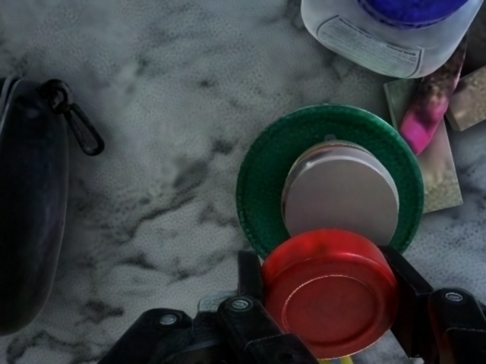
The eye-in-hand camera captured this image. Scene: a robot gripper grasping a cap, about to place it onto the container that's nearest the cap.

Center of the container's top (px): [340, 214]
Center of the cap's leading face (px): [322, 283]
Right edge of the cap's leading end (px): [388, 272]
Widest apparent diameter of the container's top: 114 px
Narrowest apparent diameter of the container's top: 107 px
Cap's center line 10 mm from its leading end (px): [328, 304]
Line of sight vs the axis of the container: 13°
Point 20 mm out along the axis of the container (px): [343, 229]
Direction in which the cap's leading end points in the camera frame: [-0.04, -0.49, 0.87]
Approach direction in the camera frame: [0.15, -0.16, 0.98]
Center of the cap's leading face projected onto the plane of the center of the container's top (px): [321, 267]
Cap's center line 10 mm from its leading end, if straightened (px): [322, 294]

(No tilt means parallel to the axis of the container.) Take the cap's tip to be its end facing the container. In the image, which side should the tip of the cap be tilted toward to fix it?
Right

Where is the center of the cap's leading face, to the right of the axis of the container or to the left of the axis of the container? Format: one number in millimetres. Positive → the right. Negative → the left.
-8.5

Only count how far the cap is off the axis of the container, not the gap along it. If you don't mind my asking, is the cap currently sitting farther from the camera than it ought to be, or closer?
farther

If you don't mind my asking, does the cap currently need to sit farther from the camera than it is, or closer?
closer

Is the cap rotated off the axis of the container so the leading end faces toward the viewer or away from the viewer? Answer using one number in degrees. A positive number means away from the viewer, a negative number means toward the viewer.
-21

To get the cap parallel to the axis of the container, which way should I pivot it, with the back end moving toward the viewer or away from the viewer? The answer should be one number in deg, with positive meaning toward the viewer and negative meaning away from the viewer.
+21
